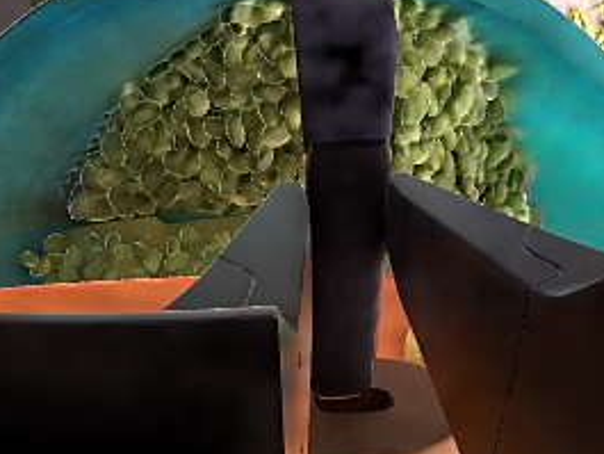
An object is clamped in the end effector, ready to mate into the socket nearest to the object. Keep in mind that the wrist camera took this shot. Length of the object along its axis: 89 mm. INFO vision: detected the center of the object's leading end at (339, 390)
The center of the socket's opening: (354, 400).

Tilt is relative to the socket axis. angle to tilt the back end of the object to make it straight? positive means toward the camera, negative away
-24°
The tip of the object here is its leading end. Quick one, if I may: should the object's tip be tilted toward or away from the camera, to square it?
Toward
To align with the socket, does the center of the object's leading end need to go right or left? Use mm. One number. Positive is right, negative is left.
3.2
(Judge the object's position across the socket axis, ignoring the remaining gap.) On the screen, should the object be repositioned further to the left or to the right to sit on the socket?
It should be repositioned further to the right.
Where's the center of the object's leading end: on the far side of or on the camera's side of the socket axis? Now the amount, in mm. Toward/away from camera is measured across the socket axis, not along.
0.6 mm to the camera's side
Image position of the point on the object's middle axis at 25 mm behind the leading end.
(343, 307)
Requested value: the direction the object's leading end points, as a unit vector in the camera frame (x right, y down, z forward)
[0.05, 0.91, 0.40]
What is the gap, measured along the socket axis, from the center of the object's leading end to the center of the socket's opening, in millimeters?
2.5
